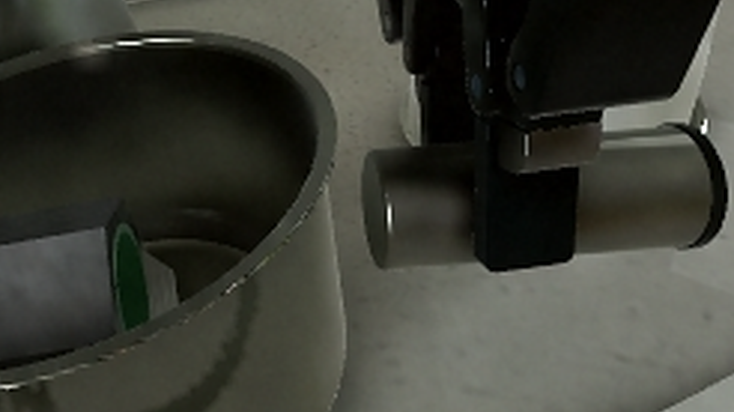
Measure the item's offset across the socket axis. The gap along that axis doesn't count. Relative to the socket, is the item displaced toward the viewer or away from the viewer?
Toward the viewer

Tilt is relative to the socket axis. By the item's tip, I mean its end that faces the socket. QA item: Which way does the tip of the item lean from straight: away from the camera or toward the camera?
The tip leans 4° toward the camera.

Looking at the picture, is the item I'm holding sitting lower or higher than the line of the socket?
higher

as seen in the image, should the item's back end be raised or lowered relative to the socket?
it should be raised.
